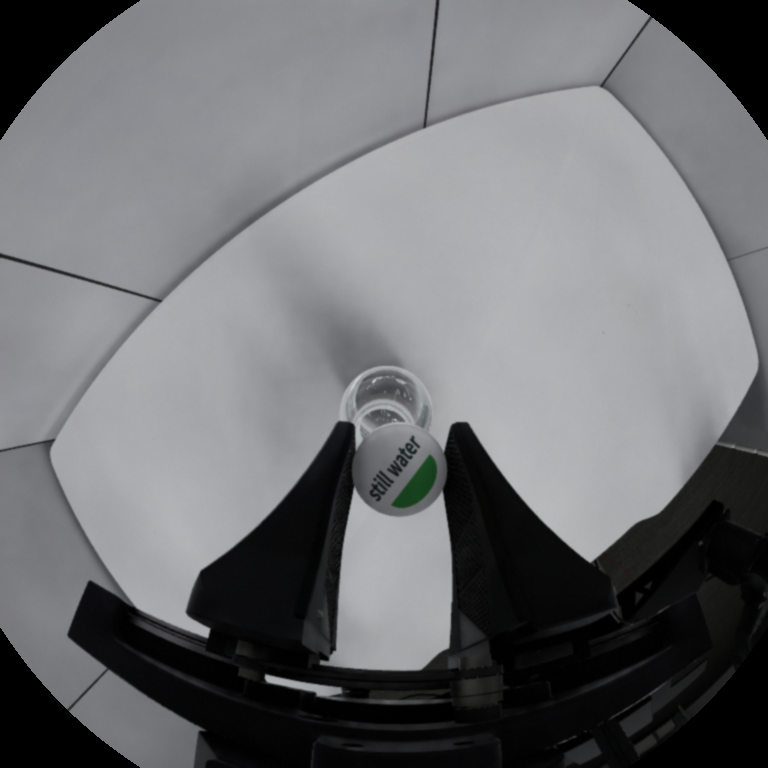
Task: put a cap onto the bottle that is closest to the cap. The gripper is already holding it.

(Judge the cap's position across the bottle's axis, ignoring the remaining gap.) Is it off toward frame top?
No
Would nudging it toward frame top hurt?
No
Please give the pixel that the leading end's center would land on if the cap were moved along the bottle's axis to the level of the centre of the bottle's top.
[398, 455]
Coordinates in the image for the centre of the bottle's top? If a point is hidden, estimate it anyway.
[382, 436]
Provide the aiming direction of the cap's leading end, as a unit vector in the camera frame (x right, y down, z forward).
[0.03, 0.10, 0.99]
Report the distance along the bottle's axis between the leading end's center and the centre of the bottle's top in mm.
Unclear from nearly end-on: about 4 to 18 mm. A side view would help.
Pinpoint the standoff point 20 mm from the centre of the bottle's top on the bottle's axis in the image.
[380, 448]
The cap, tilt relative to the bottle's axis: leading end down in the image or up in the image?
down
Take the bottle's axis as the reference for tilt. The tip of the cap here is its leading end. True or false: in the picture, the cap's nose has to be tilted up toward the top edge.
True
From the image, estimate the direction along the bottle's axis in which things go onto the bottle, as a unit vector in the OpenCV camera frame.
[0.03, -0.03, 1.00]
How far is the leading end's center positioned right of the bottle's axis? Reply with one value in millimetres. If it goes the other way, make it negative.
6
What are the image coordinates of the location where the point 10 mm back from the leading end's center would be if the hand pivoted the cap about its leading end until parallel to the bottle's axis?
[399, 474]
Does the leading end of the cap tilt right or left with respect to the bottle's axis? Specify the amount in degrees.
0 degrees
